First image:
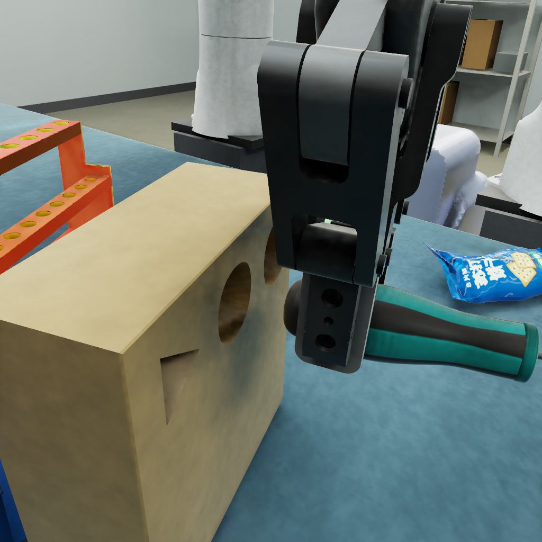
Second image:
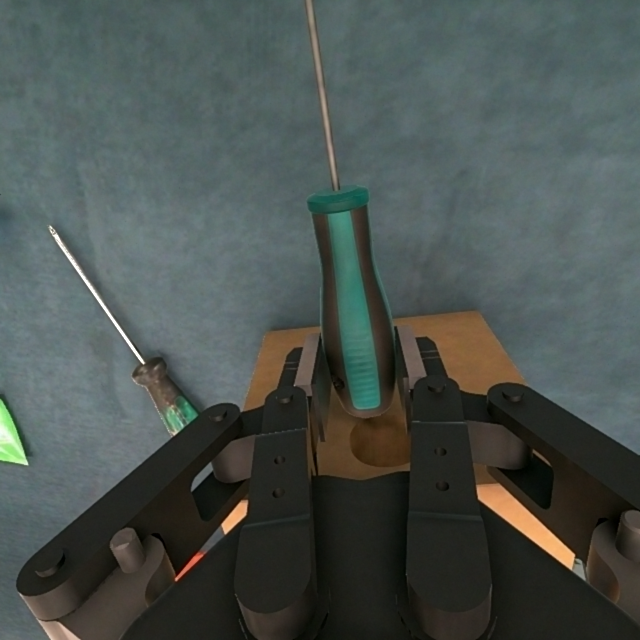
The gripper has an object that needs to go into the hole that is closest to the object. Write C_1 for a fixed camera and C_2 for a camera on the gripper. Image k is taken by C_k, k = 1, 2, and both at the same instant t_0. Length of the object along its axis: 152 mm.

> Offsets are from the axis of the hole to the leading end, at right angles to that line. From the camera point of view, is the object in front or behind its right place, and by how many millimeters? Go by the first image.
Behind, 4 mm
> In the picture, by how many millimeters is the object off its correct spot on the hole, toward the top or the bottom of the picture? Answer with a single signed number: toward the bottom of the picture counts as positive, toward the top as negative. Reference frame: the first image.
-4 mm
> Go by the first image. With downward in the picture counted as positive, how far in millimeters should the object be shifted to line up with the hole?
+4 mm
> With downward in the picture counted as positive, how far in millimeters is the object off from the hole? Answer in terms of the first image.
-4 mm
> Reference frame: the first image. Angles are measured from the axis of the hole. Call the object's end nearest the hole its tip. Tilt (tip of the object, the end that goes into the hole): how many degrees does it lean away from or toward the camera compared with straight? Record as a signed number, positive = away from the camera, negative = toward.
-2°
